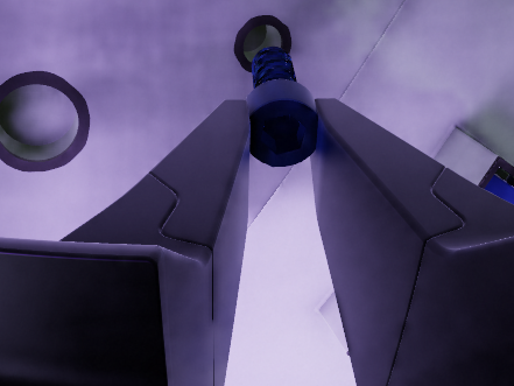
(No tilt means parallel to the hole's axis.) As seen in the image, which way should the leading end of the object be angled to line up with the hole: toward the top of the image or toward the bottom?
bottom
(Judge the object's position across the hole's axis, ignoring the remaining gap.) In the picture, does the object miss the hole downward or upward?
It misses downward in the picture.
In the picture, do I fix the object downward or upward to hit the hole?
Fix it upward in the picture.
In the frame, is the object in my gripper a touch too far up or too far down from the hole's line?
down
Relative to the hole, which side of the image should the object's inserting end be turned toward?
Left
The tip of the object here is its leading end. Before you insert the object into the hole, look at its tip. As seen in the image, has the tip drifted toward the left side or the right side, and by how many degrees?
The right side, 17 degrees
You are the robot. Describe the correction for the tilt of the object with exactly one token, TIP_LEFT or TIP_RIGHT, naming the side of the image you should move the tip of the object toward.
TIP_LEFT
